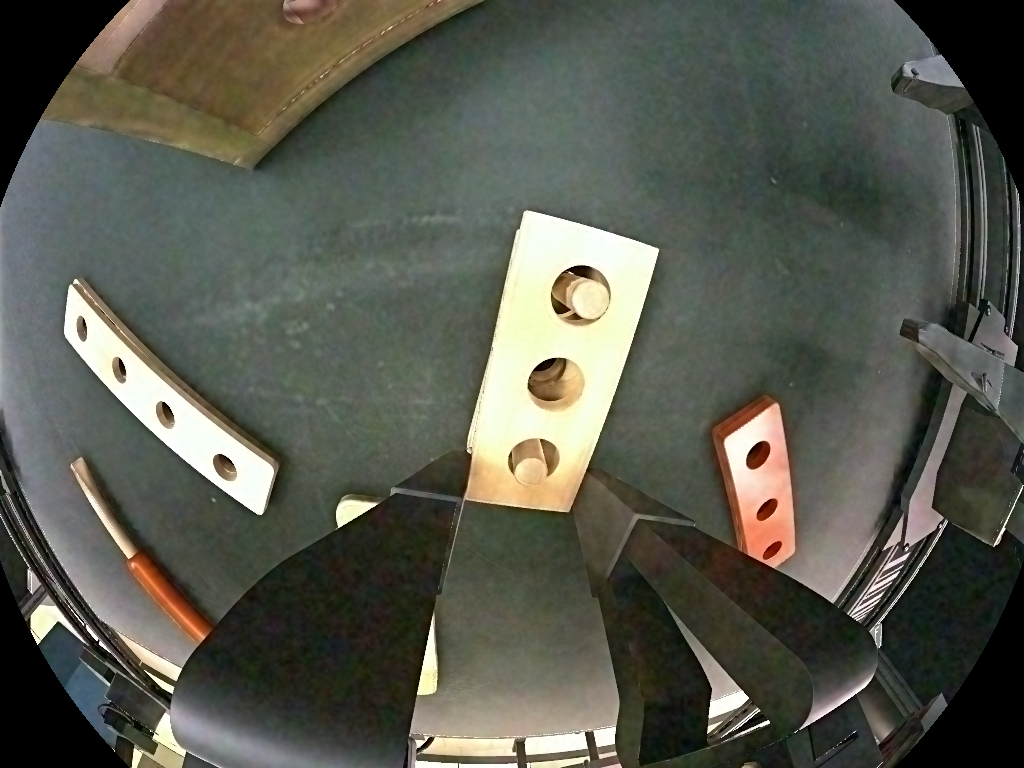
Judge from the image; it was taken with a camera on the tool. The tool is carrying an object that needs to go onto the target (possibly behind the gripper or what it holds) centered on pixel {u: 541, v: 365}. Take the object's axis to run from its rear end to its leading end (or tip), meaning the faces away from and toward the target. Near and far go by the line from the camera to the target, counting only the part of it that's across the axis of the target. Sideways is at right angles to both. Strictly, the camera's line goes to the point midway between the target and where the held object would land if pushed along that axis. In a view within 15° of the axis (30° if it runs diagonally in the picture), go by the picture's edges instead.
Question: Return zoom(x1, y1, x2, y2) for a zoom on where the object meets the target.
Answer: zoom(350, 60, 800, 510)
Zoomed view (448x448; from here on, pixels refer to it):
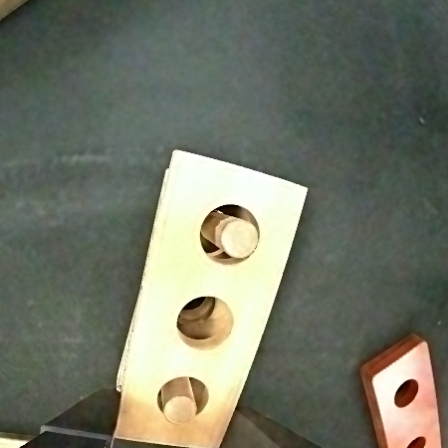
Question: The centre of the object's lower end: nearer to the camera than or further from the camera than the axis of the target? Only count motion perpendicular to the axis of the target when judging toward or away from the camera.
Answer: Nearer
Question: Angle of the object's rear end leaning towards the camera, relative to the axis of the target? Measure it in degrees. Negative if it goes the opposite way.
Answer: -4
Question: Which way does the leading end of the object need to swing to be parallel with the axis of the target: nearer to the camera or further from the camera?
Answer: Further
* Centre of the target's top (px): (191,304)
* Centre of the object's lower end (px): (199,317)
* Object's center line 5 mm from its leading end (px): (203,326)
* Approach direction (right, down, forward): [-0.06, -0.33, 0.94]
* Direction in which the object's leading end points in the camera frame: [-0.07, -0.39, 0.92]
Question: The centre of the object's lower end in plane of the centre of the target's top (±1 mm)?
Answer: No
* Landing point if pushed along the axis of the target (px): (189,297)
